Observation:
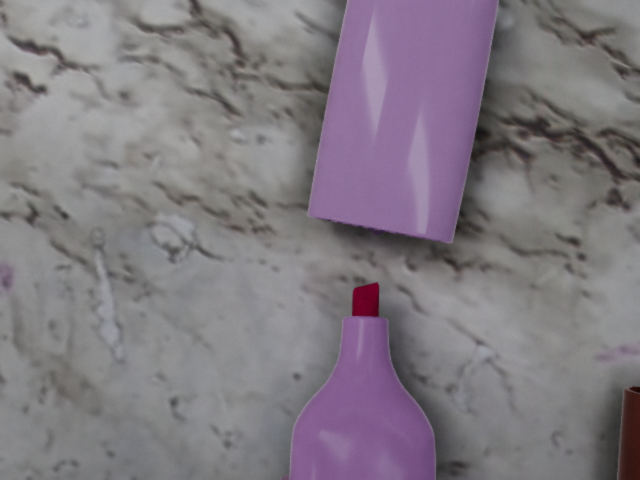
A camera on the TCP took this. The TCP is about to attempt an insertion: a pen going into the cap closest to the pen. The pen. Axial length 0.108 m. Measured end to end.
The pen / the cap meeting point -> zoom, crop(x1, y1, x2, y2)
crop(260, 170, 570, 480)
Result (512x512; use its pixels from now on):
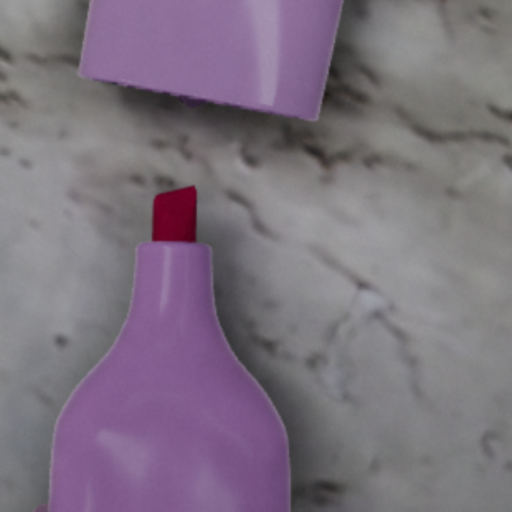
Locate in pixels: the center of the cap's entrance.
[196, 98]
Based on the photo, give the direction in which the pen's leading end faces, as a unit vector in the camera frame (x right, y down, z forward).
[0.03, -0.98, 0.20]
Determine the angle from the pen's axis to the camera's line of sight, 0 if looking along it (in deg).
82°
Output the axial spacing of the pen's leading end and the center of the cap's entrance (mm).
8.6 mm
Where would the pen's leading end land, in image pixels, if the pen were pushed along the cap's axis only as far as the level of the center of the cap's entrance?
[191, 97]
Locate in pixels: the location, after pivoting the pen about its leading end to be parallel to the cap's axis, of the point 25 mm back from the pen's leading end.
[127, 437]
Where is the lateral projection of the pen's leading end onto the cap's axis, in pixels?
[180, 184]
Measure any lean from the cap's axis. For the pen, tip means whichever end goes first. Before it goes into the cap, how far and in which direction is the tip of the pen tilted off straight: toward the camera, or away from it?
12° away from the camera
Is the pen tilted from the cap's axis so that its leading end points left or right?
left
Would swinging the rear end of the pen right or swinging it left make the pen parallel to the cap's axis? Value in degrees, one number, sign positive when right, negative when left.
-10
